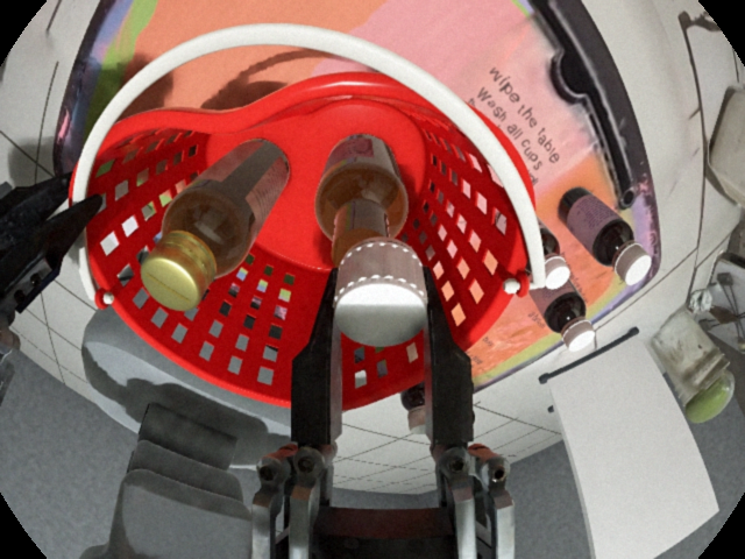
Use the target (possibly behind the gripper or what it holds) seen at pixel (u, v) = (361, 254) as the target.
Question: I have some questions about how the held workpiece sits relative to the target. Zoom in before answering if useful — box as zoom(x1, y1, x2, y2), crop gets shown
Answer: zoom(300, 200, 460, 360)
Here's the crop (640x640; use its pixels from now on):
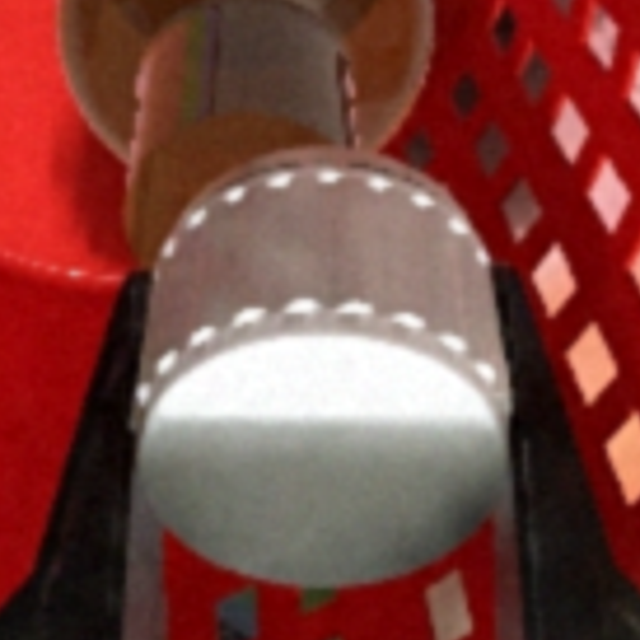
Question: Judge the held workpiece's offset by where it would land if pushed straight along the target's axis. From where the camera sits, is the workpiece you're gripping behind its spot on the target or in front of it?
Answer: Behind
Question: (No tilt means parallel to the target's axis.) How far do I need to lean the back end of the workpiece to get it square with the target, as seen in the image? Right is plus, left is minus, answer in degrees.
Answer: 3°
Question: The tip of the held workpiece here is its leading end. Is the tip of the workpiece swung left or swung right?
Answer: It's swung right.
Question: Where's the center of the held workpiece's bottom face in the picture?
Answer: (323, 280)
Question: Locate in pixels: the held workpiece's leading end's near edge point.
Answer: (319, 142)
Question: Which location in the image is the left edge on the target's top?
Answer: (123, 226)
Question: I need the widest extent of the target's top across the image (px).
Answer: 241
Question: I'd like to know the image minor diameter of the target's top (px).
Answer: 198
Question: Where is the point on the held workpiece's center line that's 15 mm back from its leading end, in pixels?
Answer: (322, 387)
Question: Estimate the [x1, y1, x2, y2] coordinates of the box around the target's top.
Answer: [126, 113, 367, 312]
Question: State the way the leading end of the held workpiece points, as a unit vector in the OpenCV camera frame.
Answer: [0.03, -0.64, 0.77]
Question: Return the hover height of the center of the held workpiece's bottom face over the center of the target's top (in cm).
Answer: 0.56
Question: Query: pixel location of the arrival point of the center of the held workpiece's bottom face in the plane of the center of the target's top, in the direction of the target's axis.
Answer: (320, 245)
